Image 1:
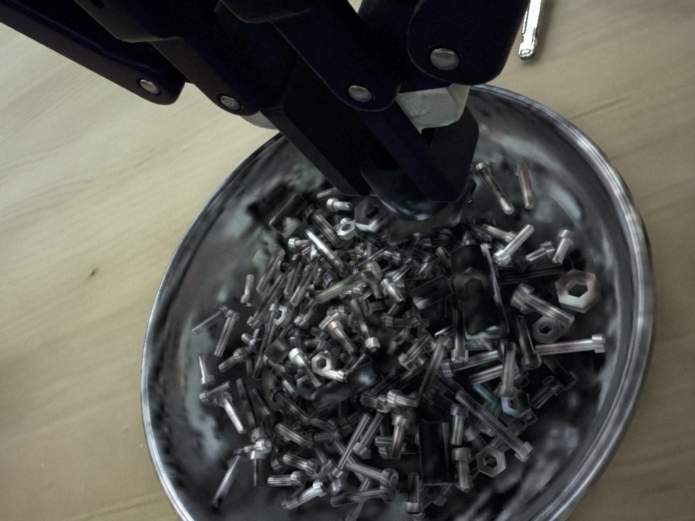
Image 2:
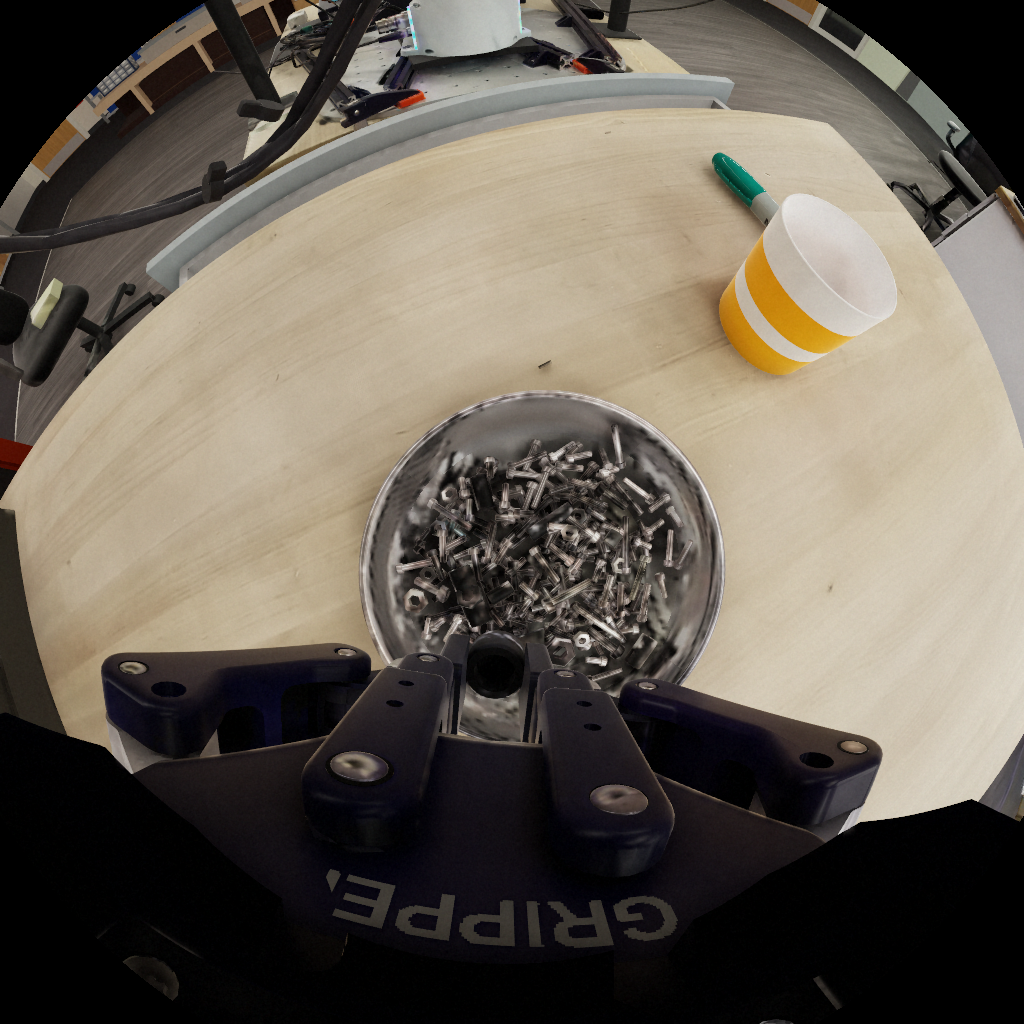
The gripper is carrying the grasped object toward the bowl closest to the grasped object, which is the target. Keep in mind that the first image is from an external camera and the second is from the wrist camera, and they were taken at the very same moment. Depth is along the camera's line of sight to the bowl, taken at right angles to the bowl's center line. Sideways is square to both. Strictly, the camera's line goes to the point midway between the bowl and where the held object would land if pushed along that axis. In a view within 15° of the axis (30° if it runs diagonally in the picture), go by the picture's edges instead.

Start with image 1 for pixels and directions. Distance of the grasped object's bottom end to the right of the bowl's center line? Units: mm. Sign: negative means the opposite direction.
34.0
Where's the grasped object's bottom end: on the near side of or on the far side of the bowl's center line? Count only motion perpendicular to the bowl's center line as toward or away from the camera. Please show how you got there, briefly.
Leading end at (420, 187), bowl at (344, 296)
Gap along the axis ≈ 5.9 mm
Pushed straight in, it lands at (428, 199)
Its miss has a component of 13.3 px to the far side
Scale that way ≈ 3.03 px/mm
Offset = 13.3 / 3.03 = 4.4 mm
So: far side
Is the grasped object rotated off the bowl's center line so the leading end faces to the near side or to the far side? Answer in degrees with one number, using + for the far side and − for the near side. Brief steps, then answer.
Leading end at (420, 187)
10 mm back along its center line: (406, 164)
If it were straight, that would be at (405, 167)
The difference has a component of 1.2 px to the far side
At about 3.1 px/mm, that's 1.2 / 3.1 = 0.4 mm
Its back end leans asin(0.4 / 10) = 2° that way, so its leading end points to the near side
So: -2
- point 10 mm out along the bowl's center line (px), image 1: (326, 282)
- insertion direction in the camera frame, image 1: [0.46, 0.41, 0.78]
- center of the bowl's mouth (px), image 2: (547, 575)
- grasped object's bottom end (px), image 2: (497, 656)
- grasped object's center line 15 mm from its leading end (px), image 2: (494, 671)
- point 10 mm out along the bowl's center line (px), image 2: (549, 577)
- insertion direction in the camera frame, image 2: [0.02, 0.08, 1.00]
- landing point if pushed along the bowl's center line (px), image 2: (498, 652)
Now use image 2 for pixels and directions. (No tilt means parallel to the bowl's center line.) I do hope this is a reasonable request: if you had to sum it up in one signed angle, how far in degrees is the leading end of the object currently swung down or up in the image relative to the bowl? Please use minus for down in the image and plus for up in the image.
+4°
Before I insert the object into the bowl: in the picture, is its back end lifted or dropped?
Dropped
